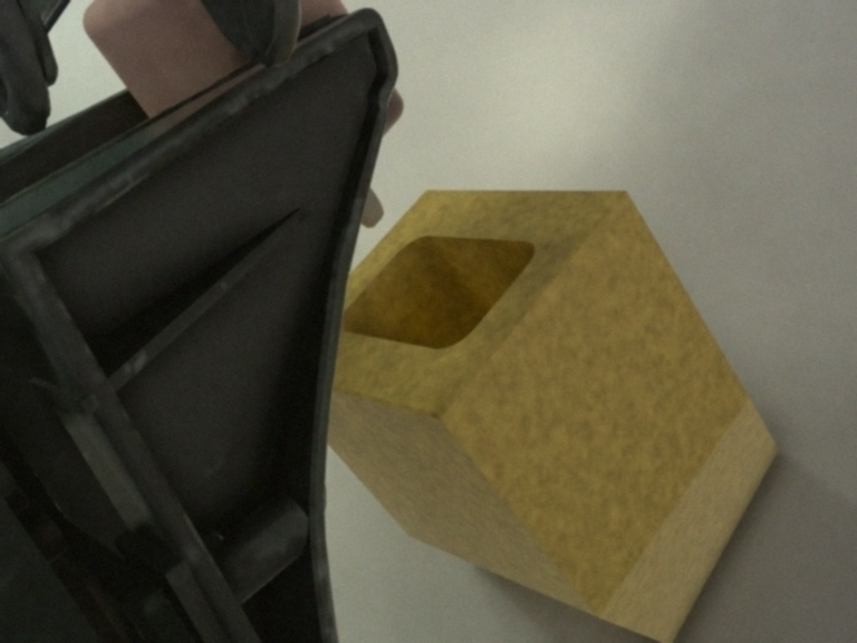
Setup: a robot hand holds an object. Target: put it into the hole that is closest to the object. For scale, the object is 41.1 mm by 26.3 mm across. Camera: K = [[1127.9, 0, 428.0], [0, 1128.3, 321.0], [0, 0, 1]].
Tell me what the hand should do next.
Tilt the object's rear end 2° left, pivoting on its leading end. Turn it 11° clockwise, as seen from its rear end. Shift the object 4.8 mm right and 3.1 mm to the near side. Then guide it straight in.
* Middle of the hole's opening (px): [431, 287]
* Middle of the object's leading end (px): [355, 225]
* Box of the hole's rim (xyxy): [329, 234, 546, 352]
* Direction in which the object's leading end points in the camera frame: [0.51, 0.74, 0.45]
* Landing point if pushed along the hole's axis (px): [409, 296]
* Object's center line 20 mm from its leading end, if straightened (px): [296, 148]
